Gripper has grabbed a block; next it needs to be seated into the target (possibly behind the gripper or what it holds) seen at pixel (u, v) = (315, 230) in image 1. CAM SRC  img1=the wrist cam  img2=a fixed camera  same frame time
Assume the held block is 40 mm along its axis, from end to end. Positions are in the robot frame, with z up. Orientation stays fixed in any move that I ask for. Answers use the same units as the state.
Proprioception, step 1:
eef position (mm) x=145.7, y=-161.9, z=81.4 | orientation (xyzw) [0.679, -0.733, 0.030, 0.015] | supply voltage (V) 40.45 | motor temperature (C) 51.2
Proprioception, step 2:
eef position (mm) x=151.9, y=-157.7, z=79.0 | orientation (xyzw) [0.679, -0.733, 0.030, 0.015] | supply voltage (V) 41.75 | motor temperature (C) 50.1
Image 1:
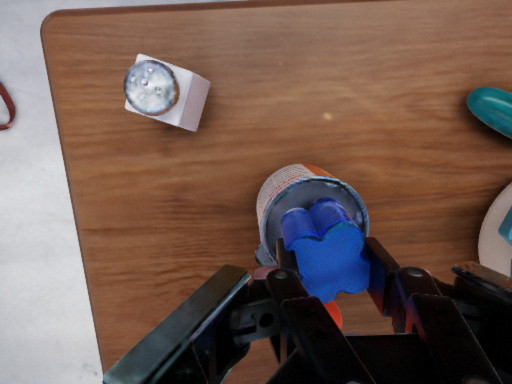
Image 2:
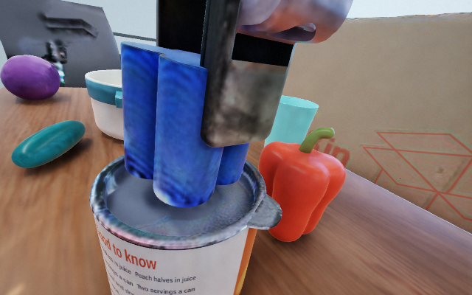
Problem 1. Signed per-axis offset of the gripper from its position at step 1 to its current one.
x=6.2, y=4.2, z=-2.4
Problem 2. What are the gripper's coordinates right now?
x=151.9, y=-157.7, z=79.0
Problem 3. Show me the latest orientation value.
[0.679, -0.733, 0.030, 0.015]
